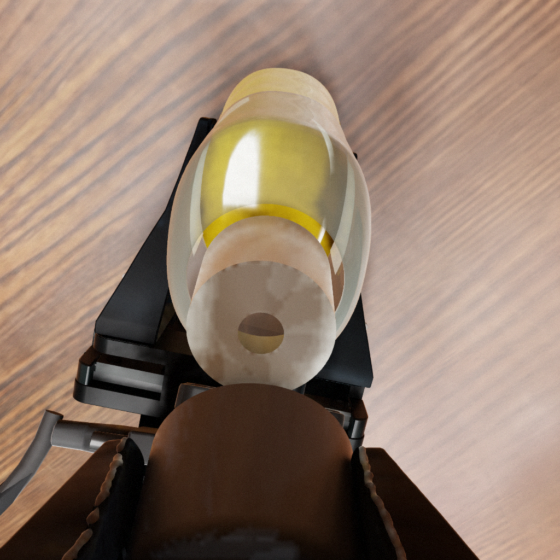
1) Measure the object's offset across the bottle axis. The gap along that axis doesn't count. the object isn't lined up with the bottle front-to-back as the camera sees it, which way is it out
back, away from the camera

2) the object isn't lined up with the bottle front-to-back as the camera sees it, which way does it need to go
forward, toward the camera

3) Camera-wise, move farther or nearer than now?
Nearer

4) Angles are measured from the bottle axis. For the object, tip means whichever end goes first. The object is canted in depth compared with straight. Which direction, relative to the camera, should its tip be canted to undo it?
Away from the camera
